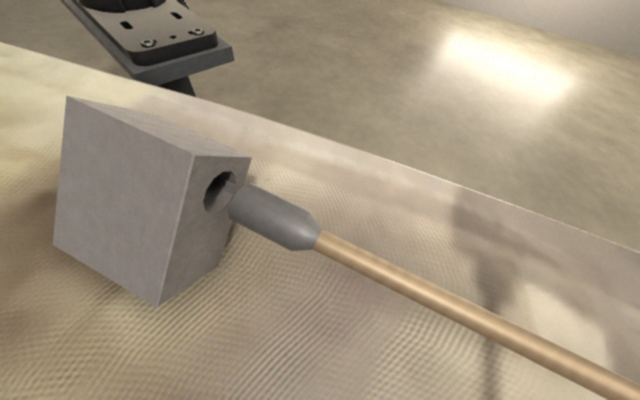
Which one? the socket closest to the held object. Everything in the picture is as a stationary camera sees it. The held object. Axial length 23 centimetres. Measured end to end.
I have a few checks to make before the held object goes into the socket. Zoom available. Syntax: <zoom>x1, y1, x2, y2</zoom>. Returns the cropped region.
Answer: <zoom>180, 70, 430, 320</zoom>
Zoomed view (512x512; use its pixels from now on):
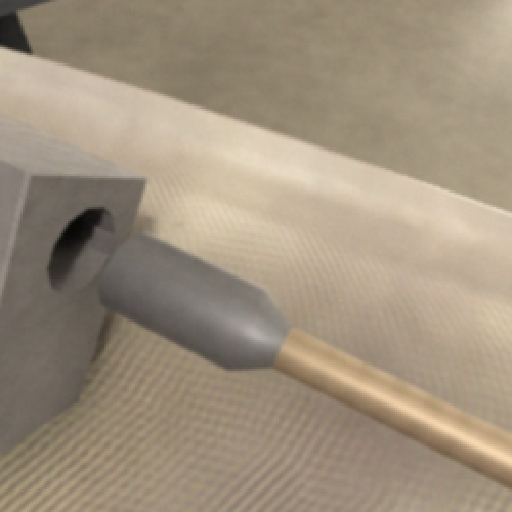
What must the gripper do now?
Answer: It's lined up and straight, so slide it straight in.
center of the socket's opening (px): (84, 250)
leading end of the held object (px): (128, 270)
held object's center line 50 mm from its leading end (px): (418, 415)
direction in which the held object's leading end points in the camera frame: [-0.89, -0.42, 0.16]
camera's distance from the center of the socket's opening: 8.2 cm
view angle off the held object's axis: 64°
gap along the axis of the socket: 8.4 mm
